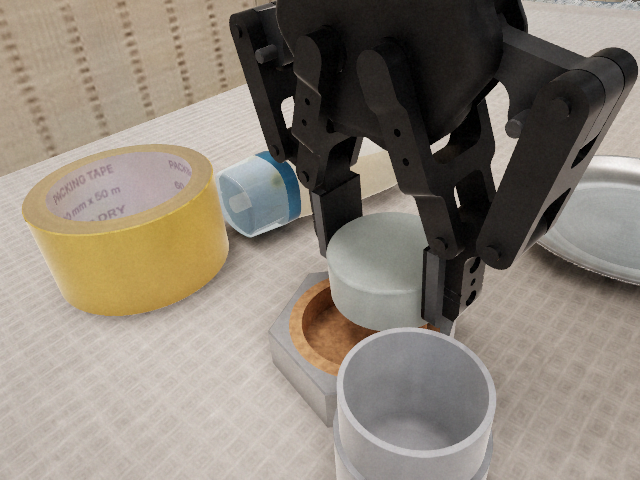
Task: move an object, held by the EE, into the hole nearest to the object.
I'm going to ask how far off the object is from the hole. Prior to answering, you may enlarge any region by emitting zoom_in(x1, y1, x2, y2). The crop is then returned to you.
zoom_in(270, 160, 560, 450)
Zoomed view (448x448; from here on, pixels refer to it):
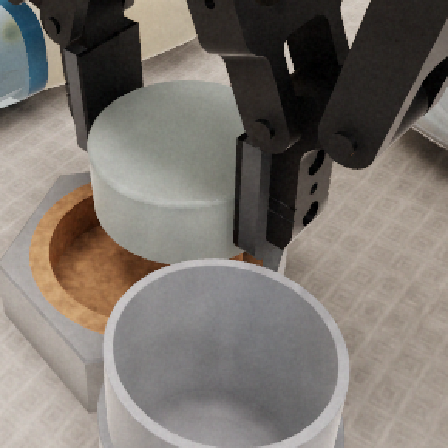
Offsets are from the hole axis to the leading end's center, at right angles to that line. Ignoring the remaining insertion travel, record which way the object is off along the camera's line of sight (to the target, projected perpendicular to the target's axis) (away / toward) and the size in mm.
Away, 12.0 mm
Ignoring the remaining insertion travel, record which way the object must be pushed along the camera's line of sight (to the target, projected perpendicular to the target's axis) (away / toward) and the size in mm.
Toward, 12.0 mm
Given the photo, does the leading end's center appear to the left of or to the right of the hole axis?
right
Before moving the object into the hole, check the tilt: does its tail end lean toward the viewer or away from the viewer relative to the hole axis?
toward
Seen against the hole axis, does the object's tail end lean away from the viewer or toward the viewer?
toward
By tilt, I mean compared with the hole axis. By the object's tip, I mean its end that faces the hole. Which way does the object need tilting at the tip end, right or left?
Left
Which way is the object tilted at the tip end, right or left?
Right
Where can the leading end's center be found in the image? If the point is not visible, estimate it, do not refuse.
[185, 195]
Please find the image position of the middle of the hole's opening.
[144, 246]
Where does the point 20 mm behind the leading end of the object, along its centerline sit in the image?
[184, 141]
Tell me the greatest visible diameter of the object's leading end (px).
186 px
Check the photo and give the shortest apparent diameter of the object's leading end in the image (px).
128 px
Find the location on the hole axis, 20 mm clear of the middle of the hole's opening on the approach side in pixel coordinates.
[143, 191]
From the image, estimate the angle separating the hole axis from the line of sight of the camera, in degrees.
45°
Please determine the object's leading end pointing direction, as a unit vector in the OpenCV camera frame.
[0.11, 0.78, 0.62]
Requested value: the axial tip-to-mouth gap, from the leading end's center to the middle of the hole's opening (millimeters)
8.3 mm
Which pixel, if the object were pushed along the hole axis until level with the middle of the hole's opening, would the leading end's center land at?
[185, 217]
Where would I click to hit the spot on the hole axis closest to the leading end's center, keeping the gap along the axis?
[144, 224]
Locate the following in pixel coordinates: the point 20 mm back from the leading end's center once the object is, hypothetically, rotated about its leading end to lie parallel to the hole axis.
[187, 138]
